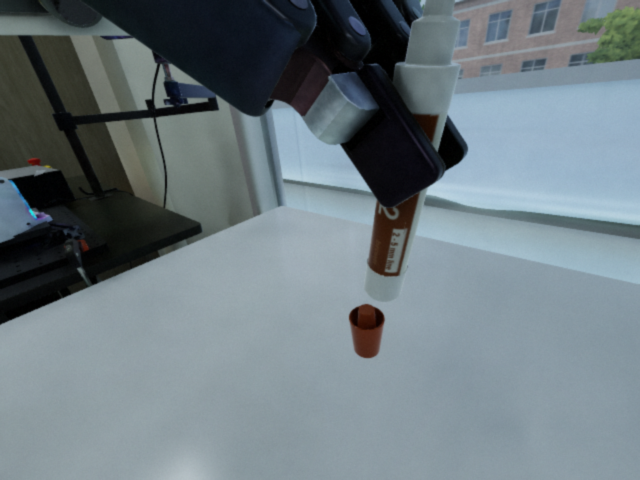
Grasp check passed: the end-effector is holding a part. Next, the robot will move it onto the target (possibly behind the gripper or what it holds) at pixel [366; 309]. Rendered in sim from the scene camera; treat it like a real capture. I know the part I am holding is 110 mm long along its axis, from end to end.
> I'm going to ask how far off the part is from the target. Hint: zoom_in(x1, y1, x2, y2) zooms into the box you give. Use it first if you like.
zoom_in(330, 220, 460, 350)
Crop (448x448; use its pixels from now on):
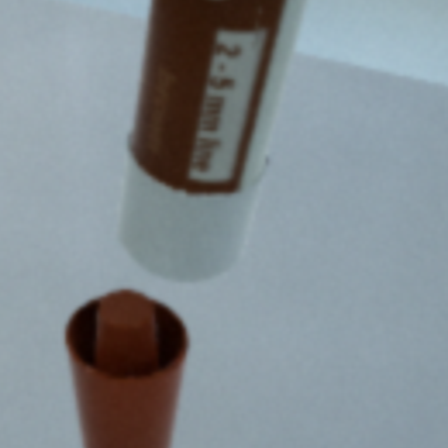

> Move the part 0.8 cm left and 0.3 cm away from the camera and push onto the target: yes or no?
No. Tilt the part's top 6 degrees left and 10 degrees away from the camera, pivoting on its leading end. Then make that move, and slide it straight on.

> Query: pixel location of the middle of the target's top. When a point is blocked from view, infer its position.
(126, 307)

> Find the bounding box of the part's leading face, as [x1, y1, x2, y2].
[115, 190, 244, 286]

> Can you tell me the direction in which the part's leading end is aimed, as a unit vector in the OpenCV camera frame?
[0.01, 0.79, 0.61]

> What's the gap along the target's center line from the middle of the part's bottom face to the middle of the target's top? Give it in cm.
1.6 cm

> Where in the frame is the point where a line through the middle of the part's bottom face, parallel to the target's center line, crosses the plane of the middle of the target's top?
(177, 322)

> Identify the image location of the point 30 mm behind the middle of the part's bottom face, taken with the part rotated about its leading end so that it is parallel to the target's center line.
(184, 42)
